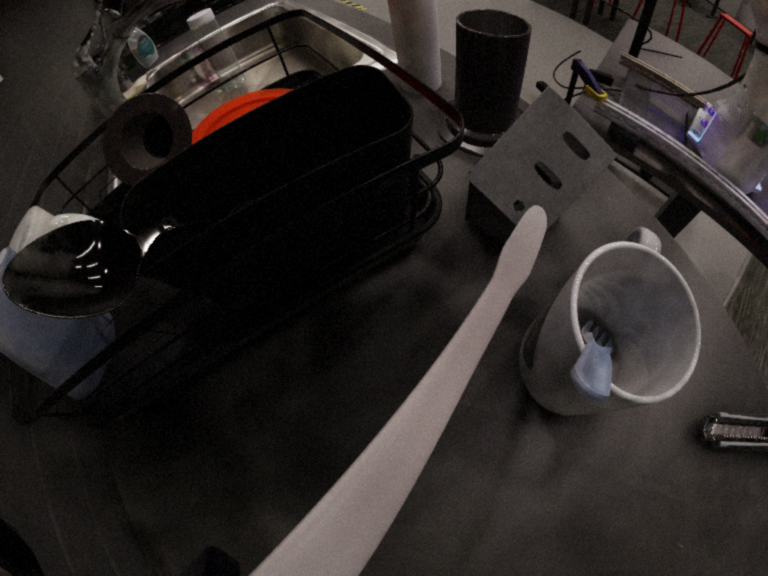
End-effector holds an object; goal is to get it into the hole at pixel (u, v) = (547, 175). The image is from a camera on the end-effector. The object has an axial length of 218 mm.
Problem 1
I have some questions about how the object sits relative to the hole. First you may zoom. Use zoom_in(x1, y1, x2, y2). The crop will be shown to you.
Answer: zoom_in(480, 130, 620, 270)
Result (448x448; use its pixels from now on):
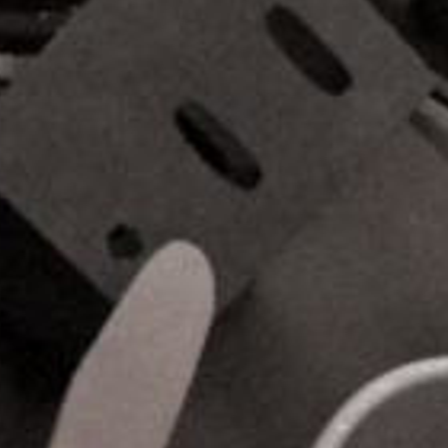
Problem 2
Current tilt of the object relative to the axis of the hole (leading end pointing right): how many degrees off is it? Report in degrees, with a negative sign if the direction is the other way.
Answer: 16
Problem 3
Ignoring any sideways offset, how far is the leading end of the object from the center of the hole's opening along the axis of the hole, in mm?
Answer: Hard to tell when looking along the axis: probably 0 to 19 mm. A side view would help.
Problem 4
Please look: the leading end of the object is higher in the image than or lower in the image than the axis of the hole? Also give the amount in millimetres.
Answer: Lower, 18.3 mm
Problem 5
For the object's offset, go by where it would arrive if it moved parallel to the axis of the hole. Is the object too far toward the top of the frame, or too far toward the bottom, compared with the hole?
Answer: Too far toward the bottom
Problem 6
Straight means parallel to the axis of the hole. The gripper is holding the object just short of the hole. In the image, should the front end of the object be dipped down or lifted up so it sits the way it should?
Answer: down
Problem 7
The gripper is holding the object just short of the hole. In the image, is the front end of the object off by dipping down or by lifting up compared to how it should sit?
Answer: up
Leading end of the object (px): [197, 253]
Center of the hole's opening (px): [217, 146]
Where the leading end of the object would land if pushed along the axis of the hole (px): [188, 245]
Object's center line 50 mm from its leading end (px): [138, 378]
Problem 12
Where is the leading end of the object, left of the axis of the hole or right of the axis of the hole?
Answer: Left
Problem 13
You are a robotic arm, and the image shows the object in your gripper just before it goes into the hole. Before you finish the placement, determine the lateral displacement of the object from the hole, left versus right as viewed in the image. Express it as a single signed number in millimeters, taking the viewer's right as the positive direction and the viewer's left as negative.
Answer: -4.0 mm
